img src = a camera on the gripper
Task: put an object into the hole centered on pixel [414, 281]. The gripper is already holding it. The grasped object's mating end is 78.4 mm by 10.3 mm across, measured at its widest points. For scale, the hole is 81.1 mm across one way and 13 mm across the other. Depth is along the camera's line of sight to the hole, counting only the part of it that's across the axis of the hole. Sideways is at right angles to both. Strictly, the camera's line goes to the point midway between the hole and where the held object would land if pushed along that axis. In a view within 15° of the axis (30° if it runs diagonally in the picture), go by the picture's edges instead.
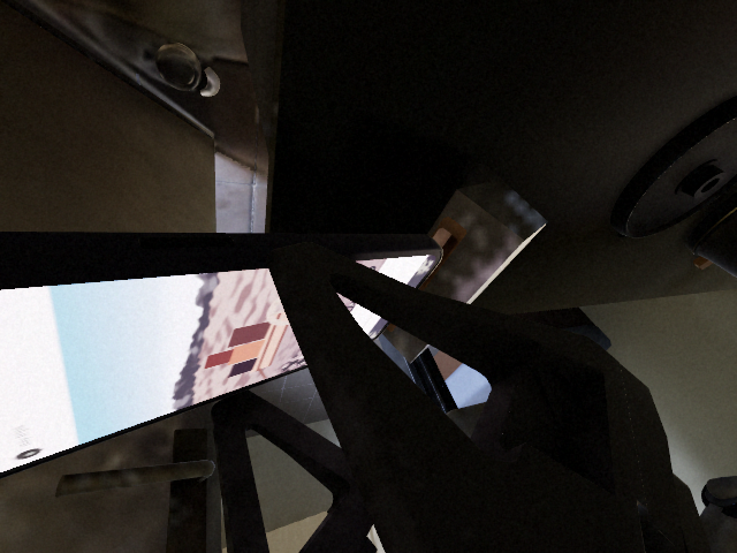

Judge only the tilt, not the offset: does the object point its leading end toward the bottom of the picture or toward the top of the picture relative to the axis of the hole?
down

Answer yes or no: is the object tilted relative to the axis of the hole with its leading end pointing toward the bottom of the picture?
yes
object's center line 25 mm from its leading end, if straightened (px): (373, 313)
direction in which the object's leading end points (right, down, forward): [0.71, -0.10, 0.70]
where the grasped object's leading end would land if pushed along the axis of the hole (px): (431, 277)
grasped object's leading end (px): (402, 295)

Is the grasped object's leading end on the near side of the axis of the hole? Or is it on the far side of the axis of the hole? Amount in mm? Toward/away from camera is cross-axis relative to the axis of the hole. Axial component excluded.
12.3 mm to the near side

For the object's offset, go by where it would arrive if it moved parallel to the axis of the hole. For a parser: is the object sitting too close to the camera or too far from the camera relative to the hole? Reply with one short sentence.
It is too close to the camera.
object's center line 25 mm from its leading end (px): (370, 302)
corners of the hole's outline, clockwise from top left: (441, 225), (458, 240), (394, 326), (381, 313)

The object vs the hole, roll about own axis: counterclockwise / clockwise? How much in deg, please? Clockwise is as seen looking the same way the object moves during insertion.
1° clockwise

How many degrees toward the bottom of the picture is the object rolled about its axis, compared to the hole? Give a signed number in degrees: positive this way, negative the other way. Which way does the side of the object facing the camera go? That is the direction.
1
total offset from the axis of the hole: 12.7 mm
